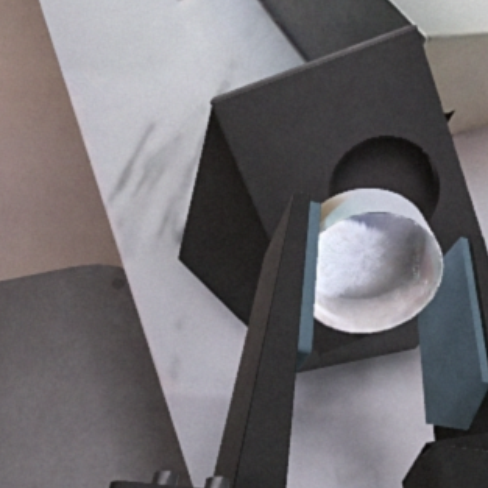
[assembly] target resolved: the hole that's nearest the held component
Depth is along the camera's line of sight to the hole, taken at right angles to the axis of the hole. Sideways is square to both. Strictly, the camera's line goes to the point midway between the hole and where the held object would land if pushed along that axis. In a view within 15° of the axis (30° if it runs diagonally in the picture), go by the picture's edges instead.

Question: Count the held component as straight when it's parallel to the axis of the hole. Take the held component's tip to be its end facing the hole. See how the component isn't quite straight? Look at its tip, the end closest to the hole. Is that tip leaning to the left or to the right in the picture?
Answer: Right
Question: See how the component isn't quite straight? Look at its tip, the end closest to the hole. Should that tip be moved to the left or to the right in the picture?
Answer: Left
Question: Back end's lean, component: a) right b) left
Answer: b
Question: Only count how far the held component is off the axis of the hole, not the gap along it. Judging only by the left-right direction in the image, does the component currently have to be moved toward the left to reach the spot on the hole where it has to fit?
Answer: No
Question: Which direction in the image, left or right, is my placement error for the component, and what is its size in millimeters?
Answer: Left, 14.4 mm
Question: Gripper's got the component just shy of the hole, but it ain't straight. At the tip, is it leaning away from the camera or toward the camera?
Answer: Toward
